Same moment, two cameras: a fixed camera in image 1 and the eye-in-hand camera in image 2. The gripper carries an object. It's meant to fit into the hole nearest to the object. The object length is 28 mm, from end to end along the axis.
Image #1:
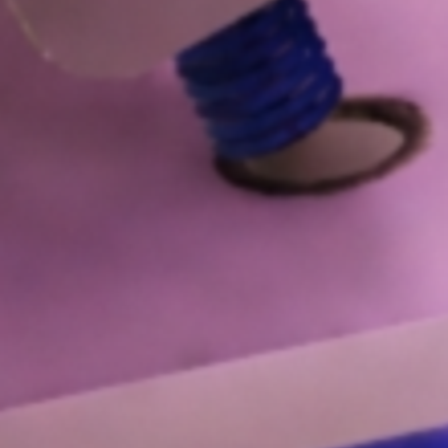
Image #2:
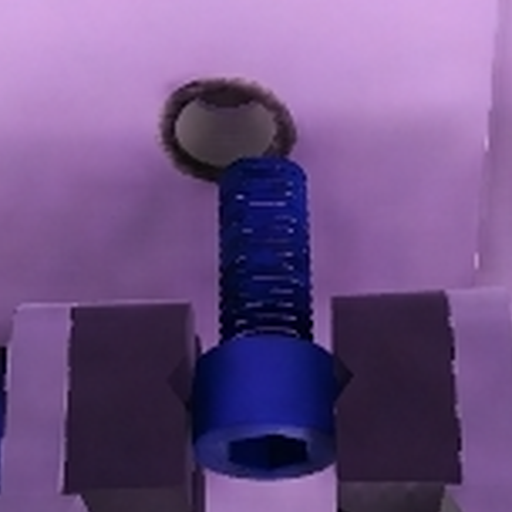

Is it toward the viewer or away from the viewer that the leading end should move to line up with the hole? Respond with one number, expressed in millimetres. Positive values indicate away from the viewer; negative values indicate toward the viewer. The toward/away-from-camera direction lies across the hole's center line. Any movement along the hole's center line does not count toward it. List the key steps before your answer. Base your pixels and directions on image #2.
Image #2: leading end at [262, 177], hole at [225, 132]
Image #1: leading end at [279, 119], hole at [323, 144]
Let g be the gap along the axis, d the offset away from image #2's camera, and s the offset to the right in image #2
s ≈ 3.5 mm
In image #2 it looks 4.0 mm out along the axis: 0.62 g + 0.78 d - 0.02 s = 4.0
In image #1 it looks 1.8 mm out along the axis: 0.91 g - 0.01 d - 0.42 s = 1.8
Solving: g = 3.6 mm, d = 2.3 mm
So: -2.3

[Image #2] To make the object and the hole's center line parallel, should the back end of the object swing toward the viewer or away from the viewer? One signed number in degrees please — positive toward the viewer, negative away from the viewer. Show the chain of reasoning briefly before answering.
Leading end at [262, 177]
20 mm back along its center line: [263, 368]
If it were straight, that would be at [263, 336]
The difference has a component of 37.0 px away from the viewer
At about 8.01 px/mm, that's 37.0 / 8.01 = 4.6 mm
Its back end leans asin(4.6 / 20) = 13° that way, so its leading end points toward the viewer
So: 13

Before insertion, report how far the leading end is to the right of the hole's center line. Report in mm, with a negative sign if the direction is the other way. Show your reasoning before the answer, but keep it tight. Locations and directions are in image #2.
Leading end at [262, 177], hole at [225, 132]
Gap along the axis ≈ 3.6 mm
Pushed straight in, it lands at [262, 152]
Its miss has a component of 37.5 px to the right
Scale that way ≈ 10.69 px/mm
Offset = 37.5 / 10.69 = 3.5 mm
So: 3.5
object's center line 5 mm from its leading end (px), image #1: [245, 44]
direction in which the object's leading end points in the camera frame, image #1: [0.34, 0.80, 0.50]
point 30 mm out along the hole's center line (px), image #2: [218, 376]
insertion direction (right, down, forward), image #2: [0.01, -0.74, 0.68]
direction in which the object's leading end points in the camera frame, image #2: [0.01, -0.87, 0.49]
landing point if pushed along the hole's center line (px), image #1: [289, 177]
